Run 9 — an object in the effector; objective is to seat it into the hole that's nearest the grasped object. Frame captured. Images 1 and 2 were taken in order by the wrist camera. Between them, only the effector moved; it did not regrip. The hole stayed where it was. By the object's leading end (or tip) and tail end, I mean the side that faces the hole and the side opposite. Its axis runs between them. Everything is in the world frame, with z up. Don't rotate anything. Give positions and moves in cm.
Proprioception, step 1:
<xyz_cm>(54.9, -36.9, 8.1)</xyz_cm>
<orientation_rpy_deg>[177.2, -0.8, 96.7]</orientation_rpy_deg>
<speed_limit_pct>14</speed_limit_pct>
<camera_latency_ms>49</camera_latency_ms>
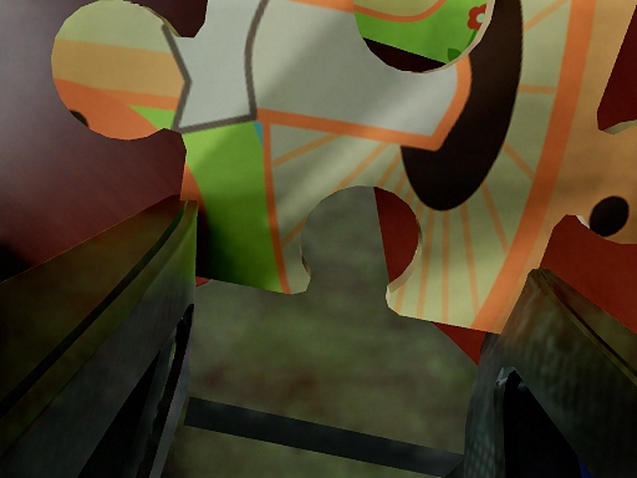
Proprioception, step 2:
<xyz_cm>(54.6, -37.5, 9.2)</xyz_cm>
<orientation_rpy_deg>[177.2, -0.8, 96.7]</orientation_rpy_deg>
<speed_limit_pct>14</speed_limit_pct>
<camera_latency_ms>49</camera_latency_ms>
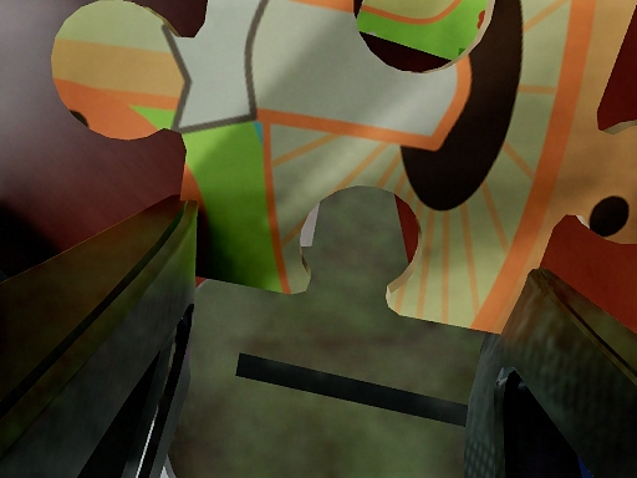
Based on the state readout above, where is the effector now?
(54.6, -37.5, 9.2)
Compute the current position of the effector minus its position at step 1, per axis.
(-0.3, -0.6, 1.1)
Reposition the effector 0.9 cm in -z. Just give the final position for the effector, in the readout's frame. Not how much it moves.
(54.6, -37.5, 8.3)
